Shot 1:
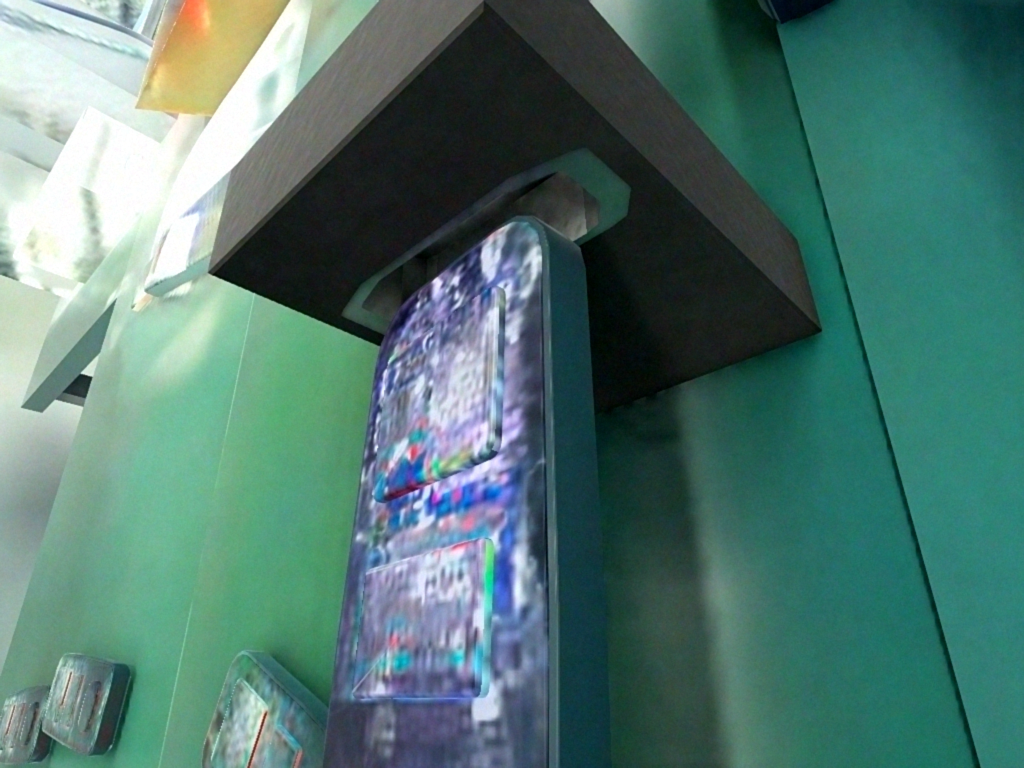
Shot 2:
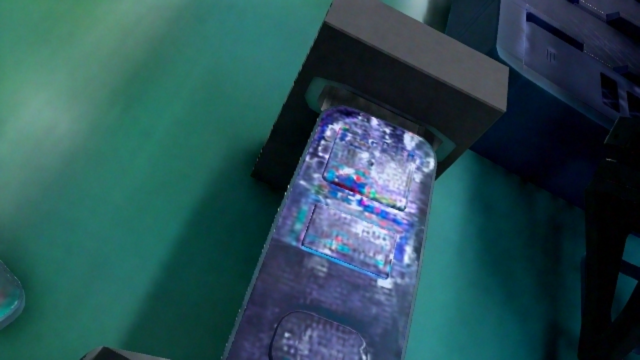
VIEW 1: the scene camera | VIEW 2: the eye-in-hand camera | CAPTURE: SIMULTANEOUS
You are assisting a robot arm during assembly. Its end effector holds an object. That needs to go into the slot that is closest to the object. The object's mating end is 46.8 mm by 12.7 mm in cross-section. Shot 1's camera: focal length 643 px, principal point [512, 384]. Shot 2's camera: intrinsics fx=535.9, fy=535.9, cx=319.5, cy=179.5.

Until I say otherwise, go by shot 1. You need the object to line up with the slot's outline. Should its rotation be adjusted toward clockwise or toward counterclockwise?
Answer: It should be adjusted toward clockwise.
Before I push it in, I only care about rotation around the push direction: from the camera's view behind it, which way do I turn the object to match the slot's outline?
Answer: Clockwise
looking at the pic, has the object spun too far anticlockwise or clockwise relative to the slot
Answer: anticlockwise
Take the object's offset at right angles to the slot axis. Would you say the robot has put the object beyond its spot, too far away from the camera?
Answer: No
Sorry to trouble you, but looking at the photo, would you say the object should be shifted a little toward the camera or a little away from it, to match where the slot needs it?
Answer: away
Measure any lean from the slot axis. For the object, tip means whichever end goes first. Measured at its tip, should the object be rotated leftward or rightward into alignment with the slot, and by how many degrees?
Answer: Leftward, 2.2°
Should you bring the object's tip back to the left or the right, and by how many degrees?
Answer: The left, 2.2°
